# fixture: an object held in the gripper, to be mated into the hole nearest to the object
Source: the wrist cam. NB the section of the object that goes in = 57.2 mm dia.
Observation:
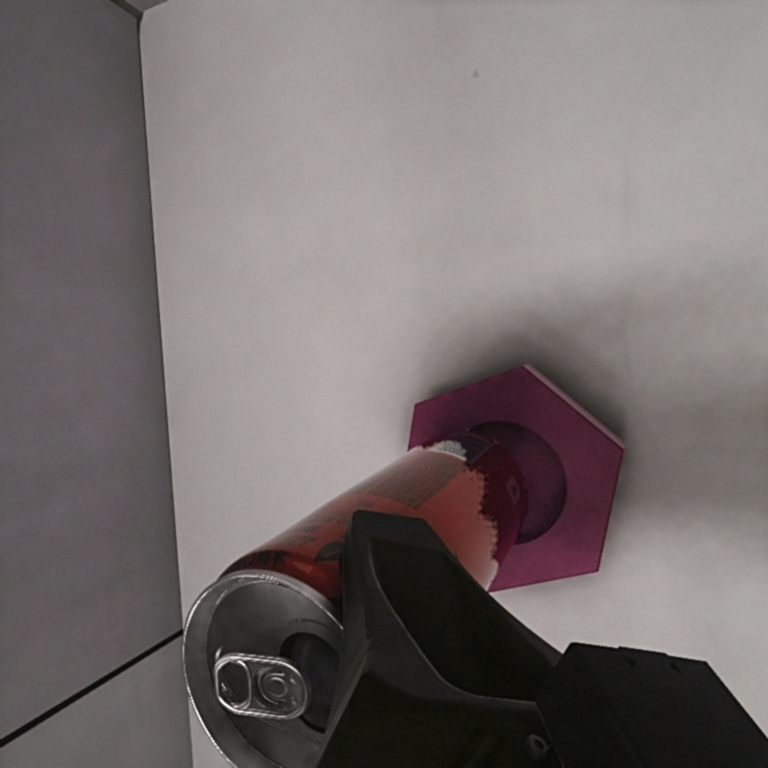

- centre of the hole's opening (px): [501, 483]
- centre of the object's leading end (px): [469, 487]
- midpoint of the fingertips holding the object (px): [345, 613]
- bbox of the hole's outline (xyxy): [441, 421, 566, 545]
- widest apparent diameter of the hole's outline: 130 px
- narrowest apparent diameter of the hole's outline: 119 px
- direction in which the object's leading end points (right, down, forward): [0.43, -0.14, 0.89]
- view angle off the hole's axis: 18°
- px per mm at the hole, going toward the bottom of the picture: 2.1
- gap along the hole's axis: 11.8 mm
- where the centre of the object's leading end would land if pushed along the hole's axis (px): [475, 481]
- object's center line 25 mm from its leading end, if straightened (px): [453, 501]
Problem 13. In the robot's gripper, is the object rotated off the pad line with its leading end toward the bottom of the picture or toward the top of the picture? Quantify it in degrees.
2° down
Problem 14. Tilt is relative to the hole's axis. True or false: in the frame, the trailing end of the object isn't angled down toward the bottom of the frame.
False
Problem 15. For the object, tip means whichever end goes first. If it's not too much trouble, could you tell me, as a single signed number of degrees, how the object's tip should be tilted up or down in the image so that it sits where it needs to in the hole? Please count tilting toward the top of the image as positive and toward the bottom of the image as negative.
-4°
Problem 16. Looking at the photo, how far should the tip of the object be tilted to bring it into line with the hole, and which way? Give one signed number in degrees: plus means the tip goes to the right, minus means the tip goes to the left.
-2°
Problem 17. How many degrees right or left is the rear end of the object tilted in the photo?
2° left.
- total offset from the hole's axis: 12.0 mm
